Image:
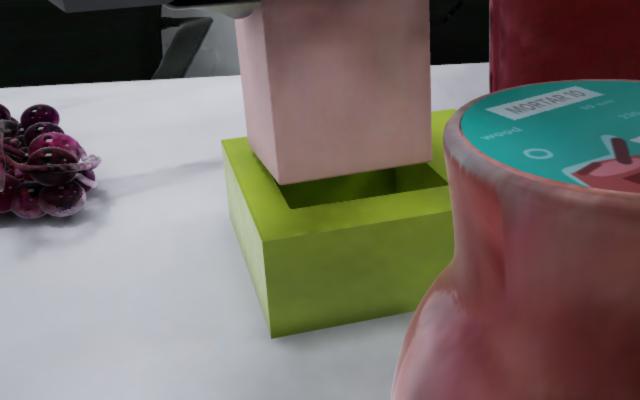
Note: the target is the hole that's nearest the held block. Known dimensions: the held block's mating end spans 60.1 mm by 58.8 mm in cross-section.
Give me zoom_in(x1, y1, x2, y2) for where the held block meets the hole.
zoom_in(120, 0, 460, 340)
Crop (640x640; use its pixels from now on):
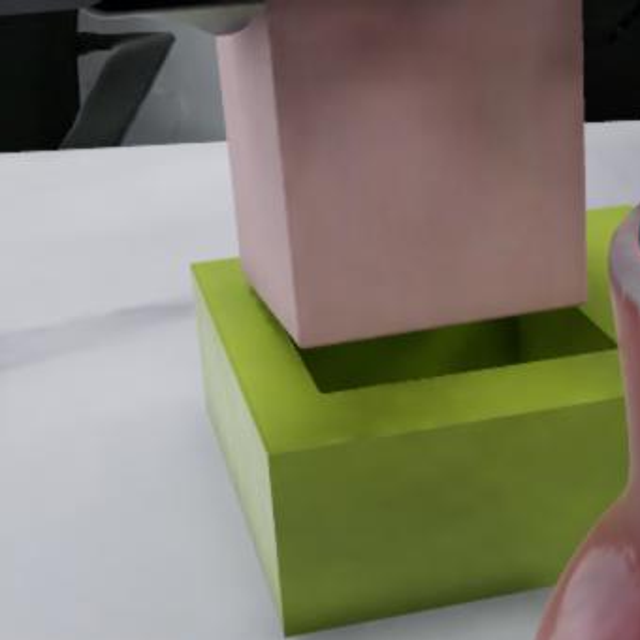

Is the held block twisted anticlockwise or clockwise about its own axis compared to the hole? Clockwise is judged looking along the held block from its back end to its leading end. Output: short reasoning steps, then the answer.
Across its leading end, its midline runs from (267, 309) to (534, 269)
Matched to the hole, that would run from (266, 308) to (535, 269)
So it's rolled about 2° anticlockwise
Answer: Anticlockwise

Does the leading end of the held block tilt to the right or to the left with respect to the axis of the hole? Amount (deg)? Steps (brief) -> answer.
Leading end at (403, 288)
50 mm back along its center line: (388, 51)
If it were straight, that would be at (393, 55)
The difference has a component of 5.3 px to the left
At about 4.99 px/mm, that's 5.3 / 4.99 = 1.1 mm
Its back end leans asin(1.1 / 50) = 1° that way, so its leading end points to the right
Answer: Right, 1°

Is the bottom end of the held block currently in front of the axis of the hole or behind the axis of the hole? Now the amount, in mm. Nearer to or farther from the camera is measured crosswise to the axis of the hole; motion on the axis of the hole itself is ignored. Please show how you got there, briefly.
Leading end at (403, 288), hole at (429, 315)
Gap along the axis ≈ 4.9 mm
Pushed straight in, it lands at (404, 309)
Its miss has a component of 6.8 px away from the viewer
Scale that way ≈ 1.78 px/mm
Offset = 6.8 / 1.78 = 3.8 mm
Answer: Behind, 3.8 mm

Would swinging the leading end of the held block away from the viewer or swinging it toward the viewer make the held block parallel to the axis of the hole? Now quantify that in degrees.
Away, 4°

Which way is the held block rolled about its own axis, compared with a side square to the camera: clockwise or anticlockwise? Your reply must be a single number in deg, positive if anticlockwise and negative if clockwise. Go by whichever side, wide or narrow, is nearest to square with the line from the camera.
16
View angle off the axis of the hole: 67°
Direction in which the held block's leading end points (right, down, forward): [0.07, 0.93, 0.35]
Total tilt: 5°
